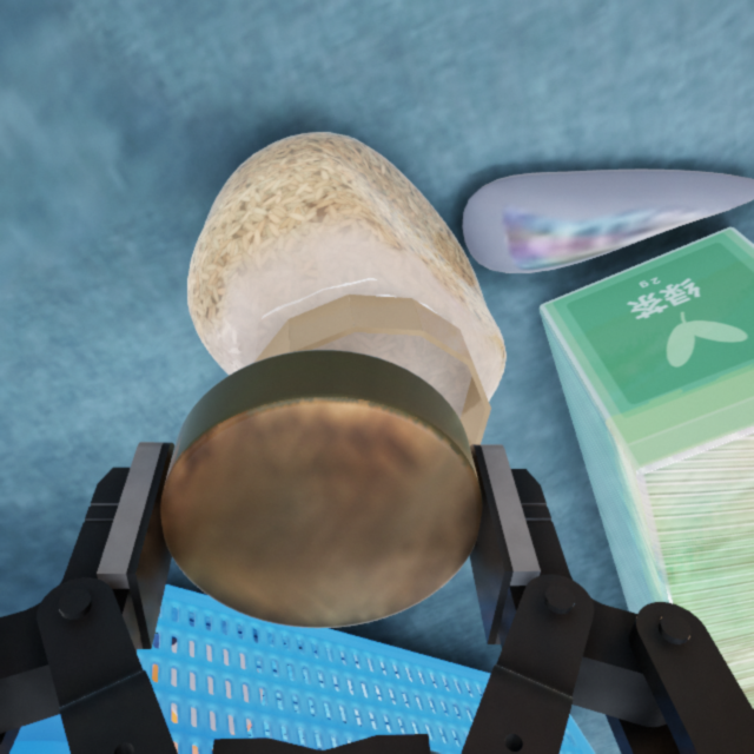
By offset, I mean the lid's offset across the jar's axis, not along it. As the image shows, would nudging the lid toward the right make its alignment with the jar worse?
No
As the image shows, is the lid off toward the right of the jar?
No
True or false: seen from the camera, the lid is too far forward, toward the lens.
True
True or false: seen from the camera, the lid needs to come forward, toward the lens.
False
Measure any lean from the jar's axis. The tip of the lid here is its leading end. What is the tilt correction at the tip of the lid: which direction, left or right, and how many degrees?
Left, 4°
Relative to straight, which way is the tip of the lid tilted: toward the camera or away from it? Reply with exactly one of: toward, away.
away
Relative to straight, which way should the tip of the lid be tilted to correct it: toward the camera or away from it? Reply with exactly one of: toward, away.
toward
